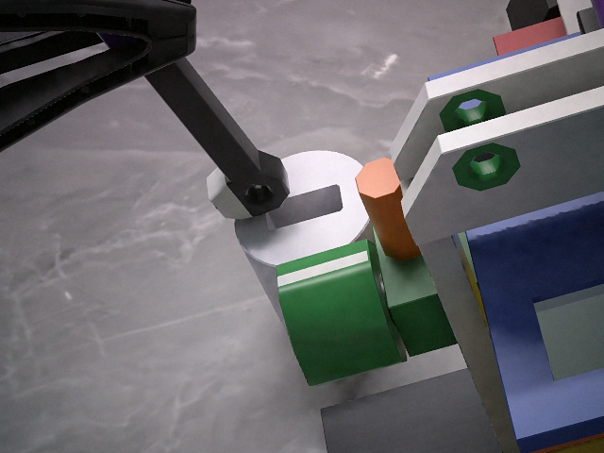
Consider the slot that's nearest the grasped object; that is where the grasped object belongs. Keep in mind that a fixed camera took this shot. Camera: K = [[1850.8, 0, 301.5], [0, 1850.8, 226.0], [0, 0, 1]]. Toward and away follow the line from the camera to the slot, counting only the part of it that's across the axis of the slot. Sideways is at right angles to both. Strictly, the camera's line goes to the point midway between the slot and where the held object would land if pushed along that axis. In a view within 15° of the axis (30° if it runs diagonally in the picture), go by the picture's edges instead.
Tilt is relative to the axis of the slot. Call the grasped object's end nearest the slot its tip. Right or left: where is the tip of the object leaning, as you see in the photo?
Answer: right
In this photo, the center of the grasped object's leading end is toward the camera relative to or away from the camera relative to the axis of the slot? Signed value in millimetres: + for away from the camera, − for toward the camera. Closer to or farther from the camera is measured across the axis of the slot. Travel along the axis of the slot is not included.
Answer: +7
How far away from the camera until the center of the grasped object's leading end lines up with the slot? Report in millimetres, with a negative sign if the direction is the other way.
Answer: -7
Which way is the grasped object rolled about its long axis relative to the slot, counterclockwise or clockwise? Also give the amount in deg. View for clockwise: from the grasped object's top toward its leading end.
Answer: 0 degrees
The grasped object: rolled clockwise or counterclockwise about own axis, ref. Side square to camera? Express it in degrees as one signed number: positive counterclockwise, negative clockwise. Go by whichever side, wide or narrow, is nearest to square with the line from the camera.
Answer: -23
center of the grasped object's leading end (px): (264, 202)
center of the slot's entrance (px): (303, 207)
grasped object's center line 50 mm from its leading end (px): (185, 104)
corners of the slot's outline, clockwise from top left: (264, 204), (339, 183), (343, 210), (268, 231)
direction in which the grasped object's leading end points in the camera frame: [0.43, 0.54, 0.72]
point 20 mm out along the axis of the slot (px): (284, 166)
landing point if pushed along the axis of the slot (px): (266, 205)
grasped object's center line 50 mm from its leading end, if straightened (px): (211, 95)
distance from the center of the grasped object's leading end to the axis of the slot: 12 mm
